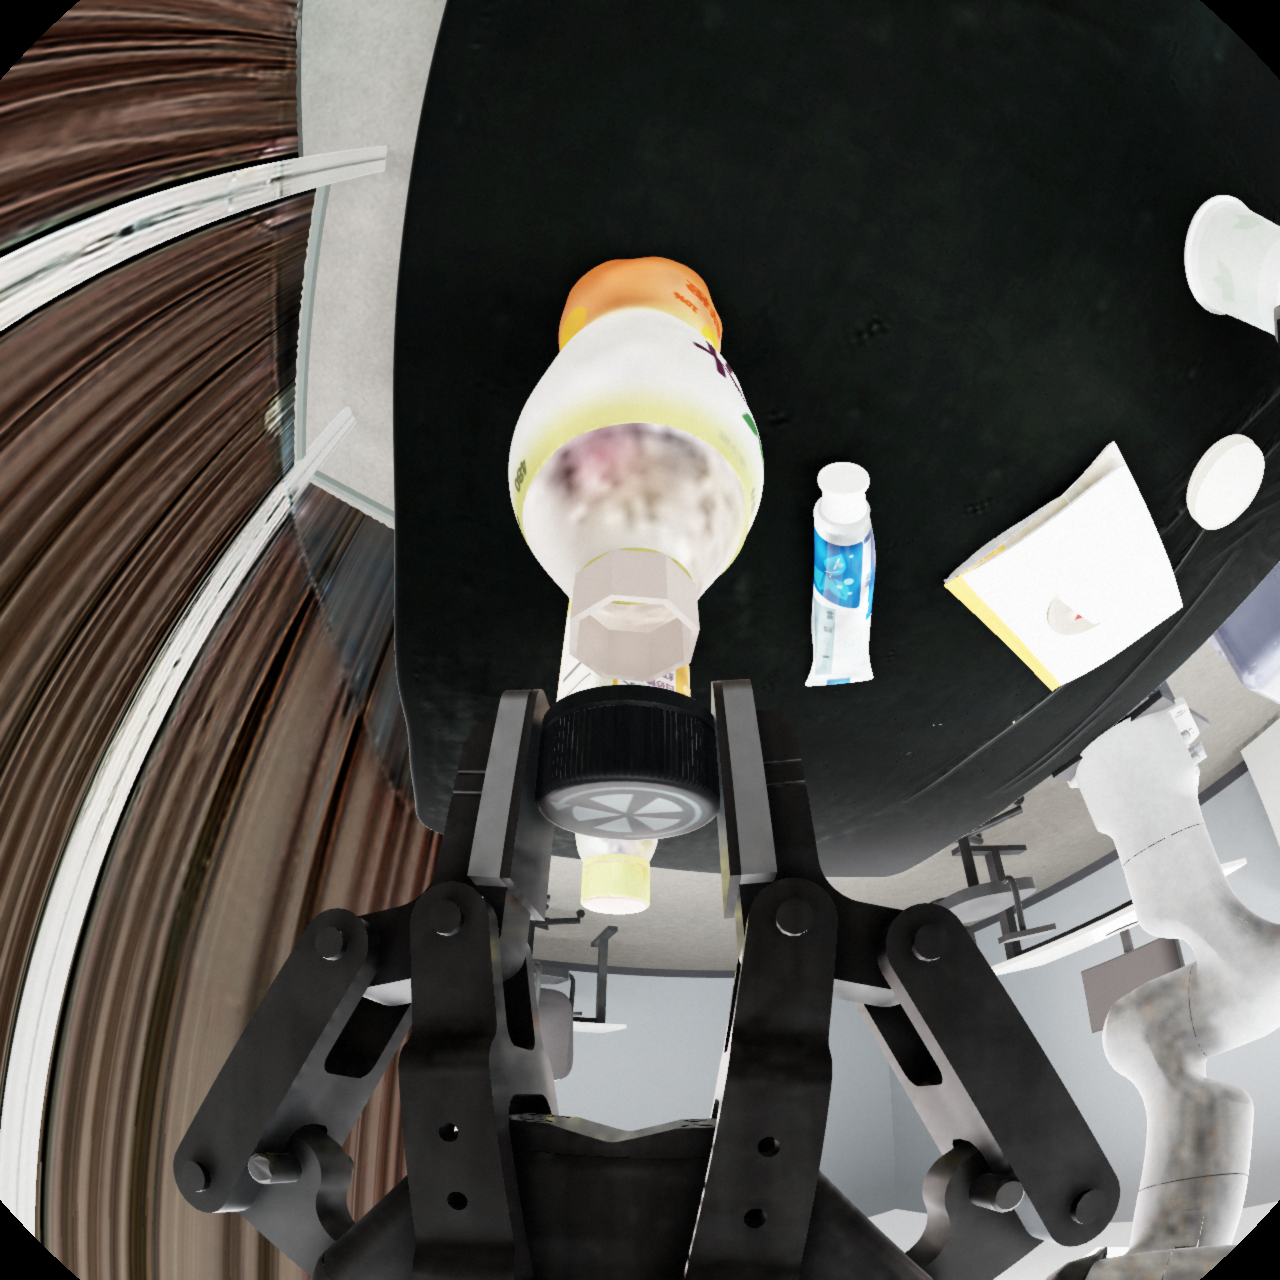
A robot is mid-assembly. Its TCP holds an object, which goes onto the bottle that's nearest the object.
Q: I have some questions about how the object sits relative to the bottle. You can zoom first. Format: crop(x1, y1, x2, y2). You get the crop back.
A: crop(490, 600, 880, 990)
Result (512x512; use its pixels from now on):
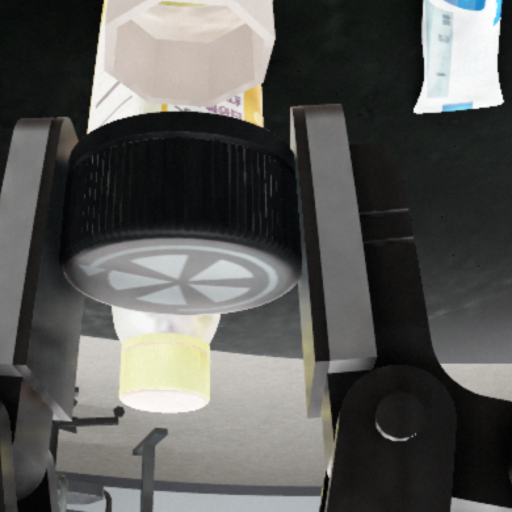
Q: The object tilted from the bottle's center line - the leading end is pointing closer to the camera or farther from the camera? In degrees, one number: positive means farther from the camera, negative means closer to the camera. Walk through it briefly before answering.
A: Leading end at [183, 172]
10 mm back along its center line: [181, 238]
If it were straight, that would be at [181, 236]
The difference has a component of 2.6 px farther from the camera
At about 3.52 px/mm, that's 2.6 / 3.52 = 0.7 mm
Its tail end leans asin(0.7 / 10) = 4° that way, so its leading end points closer to the camera
Answer: -4
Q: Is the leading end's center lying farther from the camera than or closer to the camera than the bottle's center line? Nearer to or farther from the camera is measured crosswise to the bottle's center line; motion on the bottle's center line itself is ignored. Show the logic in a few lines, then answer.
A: Leading end at [183, 172], bottle at [187, 55]
Gap along the axis ≈ 16.1 mm
Pushed straight on, it lands at [185, 82]
Its miss has a component of 26.6 px farther from the camera
Scale that way ≈ 4.37 px/mm
Offset = 26.6 / 4.37 = 6.1 mm
Answer: farther
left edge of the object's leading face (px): [69, 168]
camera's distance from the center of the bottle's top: 11.1 cm
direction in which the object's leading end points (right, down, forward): [0.01, -0.80, 0.61]
